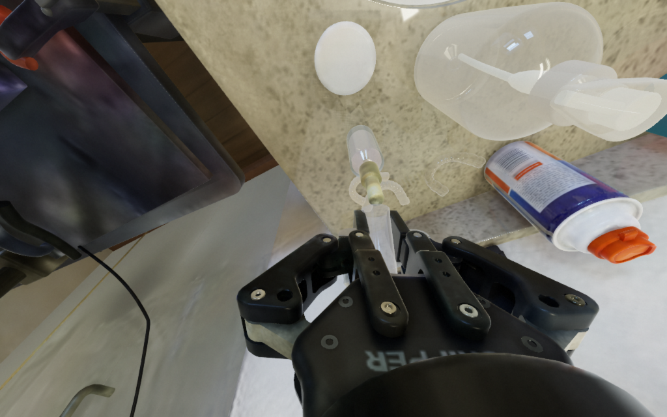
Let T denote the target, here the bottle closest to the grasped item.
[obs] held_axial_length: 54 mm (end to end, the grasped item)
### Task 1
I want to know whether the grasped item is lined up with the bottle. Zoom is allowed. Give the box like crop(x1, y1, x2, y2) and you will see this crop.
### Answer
crop(330, 170, 430, 270)
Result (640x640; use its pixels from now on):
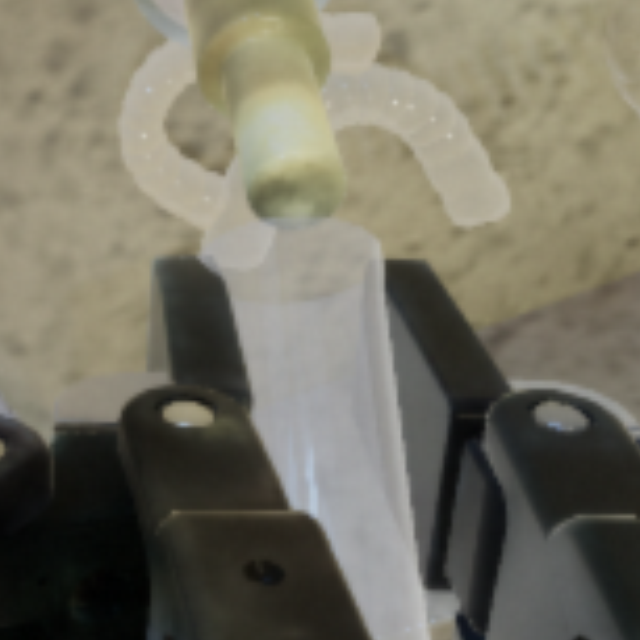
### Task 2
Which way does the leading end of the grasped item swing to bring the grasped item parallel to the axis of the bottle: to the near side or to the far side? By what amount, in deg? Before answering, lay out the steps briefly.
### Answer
If it were straight, the grasped item would be seen about 40° from end-on
It's seen about 61° from end-on
Its rear end leans 61 - 40 = 21° to the far side, so its leading end points to the near side
So: 21 degrees to the far side
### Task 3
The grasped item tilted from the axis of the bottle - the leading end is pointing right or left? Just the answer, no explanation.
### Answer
Right
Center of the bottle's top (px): (298,195)
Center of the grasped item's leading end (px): (287,262)
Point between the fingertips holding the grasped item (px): (281,334)
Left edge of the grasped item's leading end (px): (197,273)
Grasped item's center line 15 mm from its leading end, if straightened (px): (308,349)
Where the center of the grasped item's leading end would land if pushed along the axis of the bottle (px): (276,213)
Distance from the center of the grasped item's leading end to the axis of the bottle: 3.6 mm
